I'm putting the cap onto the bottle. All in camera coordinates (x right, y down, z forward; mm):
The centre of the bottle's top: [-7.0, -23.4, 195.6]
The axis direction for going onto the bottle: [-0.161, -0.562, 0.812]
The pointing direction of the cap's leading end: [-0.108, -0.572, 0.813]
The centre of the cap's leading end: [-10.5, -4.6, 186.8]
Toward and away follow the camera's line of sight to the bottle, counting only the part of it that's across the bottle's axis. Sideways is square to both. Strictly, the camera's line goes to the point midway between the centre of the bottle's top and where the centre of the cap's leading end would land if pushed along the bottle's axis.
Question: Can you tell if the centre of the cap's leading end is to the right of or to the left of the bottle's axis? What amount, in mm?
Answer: Left, 8.2 mm
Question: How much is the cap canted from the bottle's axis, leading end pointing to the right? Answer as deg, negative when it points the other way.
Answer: 3
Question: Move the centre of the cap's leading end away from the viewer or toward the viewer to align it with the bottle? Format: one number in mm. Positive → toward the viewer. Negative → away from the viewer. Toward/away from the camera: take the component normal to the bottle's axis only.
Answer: 9.1
